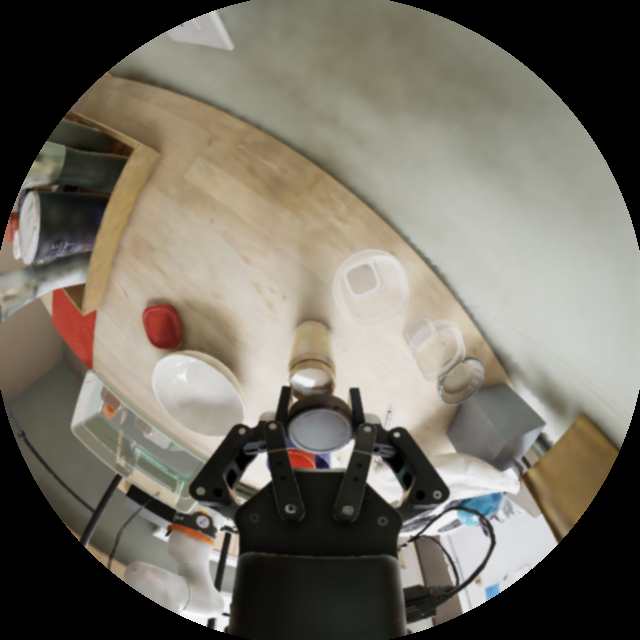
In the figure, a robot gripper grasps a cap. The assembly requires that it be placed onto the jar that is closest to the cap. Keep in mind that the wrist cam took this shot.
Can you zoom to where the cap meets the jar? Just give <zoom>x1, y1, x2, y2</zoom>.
<zoom>250, 350, 370, 470</zoom>
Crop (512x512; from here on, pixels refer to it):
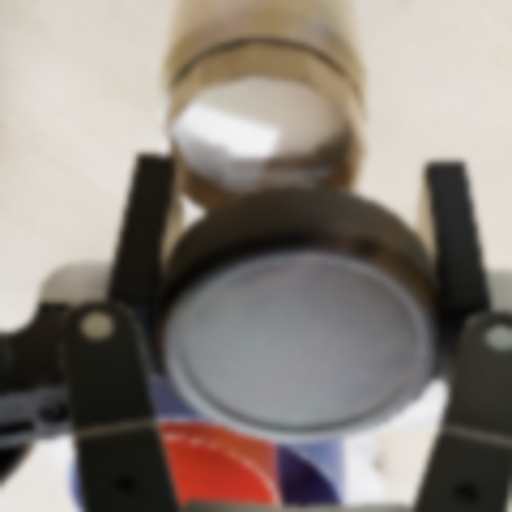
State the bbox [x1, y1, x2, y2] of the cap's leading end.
[160, 180, 435, 393]
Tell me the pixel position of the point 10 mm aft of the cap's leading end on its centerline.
[300, 331]
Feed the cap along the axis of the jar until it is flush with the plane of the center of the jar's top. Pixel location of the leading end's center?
[296, 171]
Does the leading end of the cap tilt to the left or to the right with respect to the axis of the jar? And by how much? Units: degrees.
left, 1°
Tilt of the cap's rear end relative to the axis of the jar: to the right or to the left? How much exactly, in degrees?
right, 1°
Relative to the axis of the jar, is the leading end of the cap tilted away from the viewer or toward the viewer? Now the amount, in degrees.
away, 8°
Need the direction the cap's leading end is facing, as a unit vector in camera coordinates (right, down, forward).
[-0.03, -0.21, 0.98]
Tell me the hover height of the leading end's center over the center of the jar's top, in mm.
36.4 mm
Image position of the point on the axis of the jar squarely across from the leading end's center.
[258, 284]
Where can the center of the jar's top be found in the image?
[262, 159]
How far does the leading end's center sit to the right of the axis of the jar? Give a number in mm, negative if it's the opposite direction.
6.9
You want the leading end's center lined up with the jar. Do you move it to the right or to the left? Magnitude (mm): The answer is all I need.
left, 6.9 mm
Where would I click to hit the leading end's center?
[299, 296]
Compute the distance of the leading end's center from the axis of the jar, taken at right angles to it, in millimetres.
7.6 mm
